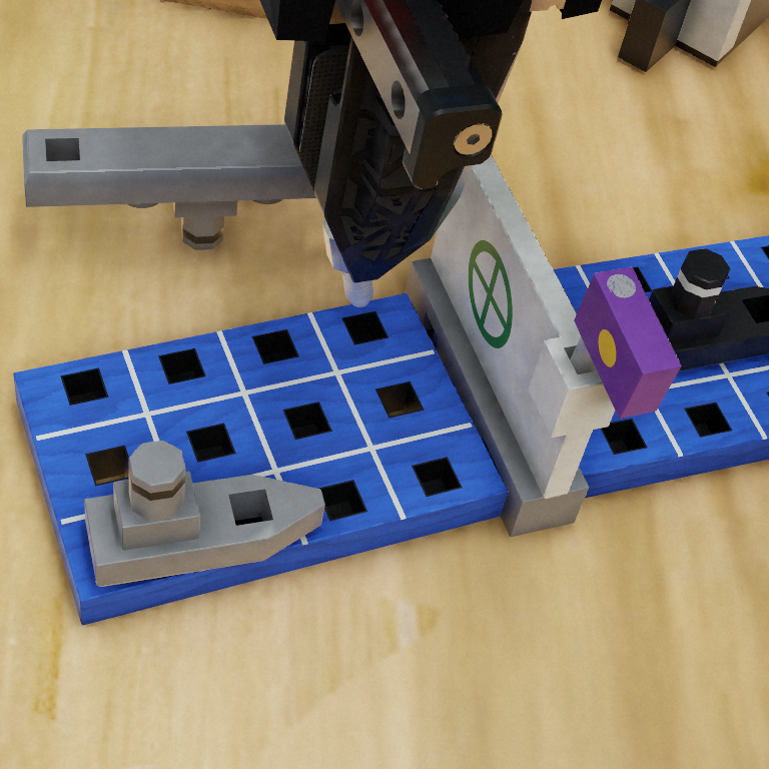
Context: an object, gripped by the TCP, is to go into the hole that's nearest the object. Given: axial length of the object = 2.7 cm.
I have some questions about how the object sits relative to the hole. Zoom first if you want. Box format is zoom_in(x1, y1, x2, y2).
zoom_in(290, 260, 410, 380)
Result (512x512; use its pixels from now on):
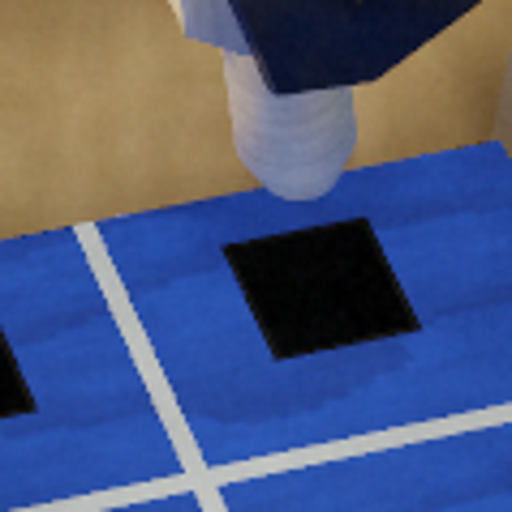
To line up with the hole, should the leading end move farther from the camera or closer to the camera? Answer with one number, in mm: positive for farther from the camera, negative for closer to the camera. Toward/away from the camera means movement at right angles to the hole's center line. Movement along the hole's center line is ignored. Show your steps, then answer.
Leading end at [300, 173], hole at [321, 288]
Gap along the axis ≈ 10.8 mm
Pushed straight in, it lands at [277, 306]
Its miss has a component of 26.1 px closer to the camera
Scale that way ≈ 13.7 px/mm
Offset = 26.1 / 13.7 = 1.9 mm
So: +1.9
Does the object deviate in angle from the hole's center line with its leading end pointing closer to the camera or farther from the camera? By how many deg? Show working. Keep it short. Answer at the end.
If it were straight, the object would be seen about 43° from end-on
It's seen about 40° from end-on
Its rear end leans 43 - 40 = 3° closer to the camera, so its leading end points farther from the camera
So: farther, 3°
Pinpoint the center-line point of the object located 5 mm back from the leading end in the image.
[292, 112]
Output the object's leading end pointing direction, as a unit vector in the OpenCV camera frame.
[0.07, 0.59, 0.80]
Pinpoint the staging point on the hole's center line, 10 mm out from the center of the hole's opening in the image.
[343, 165]
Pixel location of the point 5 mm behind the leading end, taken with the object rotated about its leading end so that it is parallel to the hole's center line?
[312, 109]
